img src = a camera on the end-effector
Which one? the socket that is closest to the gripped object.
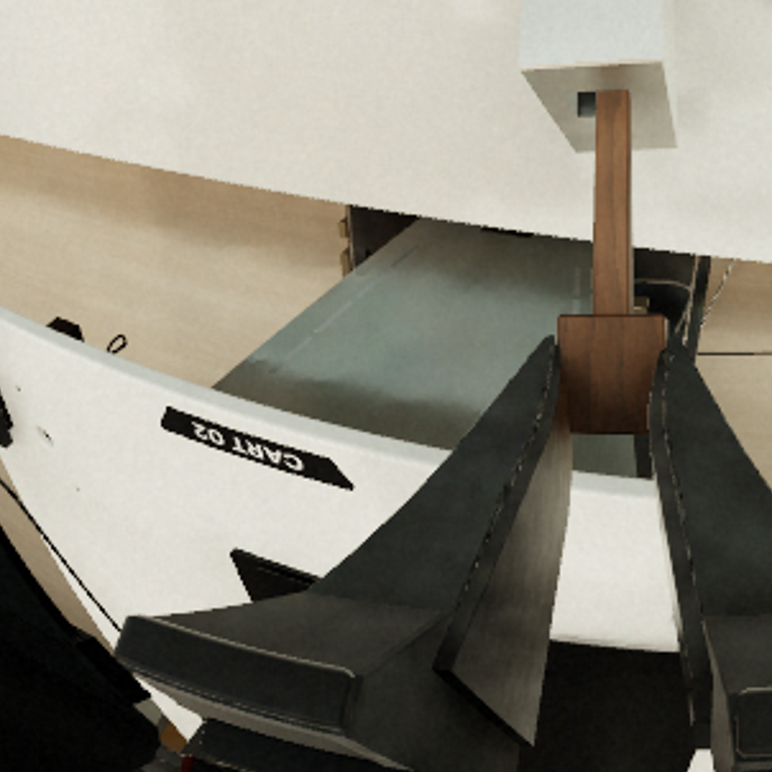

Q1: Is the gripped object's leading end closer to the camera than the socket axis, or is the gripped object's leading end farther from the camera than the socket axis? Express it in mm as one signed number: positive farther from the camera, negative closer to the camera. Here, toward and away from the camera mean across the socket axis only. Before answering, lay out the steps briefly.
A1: Leading end at [614, 94], socket at [595, 104]
Gap along the axis ≈ 0.9 mm
Pushed straight in, it lands at [614, 89]
Its miss has a component of 14.9 px closer to the camera
Scale that way ≈ 1.87 px/mm
Offset = 14.9 / 1.87 = 8.0 mm
So: -8.0

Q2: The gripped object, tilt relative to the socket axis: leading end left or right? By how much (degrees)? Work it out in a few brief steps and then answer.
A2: Leading end at [614, 94]
50 mm back along its center line: [614, 373]
If it were straight, that would be at [617, 373]
The difference has a component of 3.1 px left
At about 5.9 px/mm, that's 3.1 / 5.9 = 0.5 mm
Its back end leans asin(0.5 / 50) = 1° that way, so its leading end points right
So: Right, 1 degree
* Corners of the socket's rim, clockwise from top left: [563, 92], [615, 90], [625, 115], [577, 117]
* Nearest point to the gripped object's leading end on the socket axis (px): [595, 109]
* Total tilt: 1 degree
